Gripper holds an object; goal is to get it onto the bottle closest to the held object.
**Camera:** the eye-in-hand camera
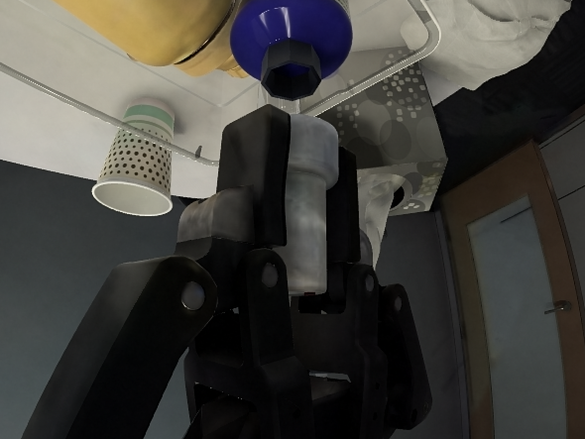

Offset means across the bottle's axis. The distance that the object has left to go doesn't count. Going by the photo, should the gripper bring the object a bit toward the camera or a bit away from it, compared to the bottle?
A bit away from the camera, 5.0 mm.

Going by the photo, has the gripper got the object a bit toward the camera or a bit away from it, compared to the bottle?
A bit toward the camera, 5.0 mm.

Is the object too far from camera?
No

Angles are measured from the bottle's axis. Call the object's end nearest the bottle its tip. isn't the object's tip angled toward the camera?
yes
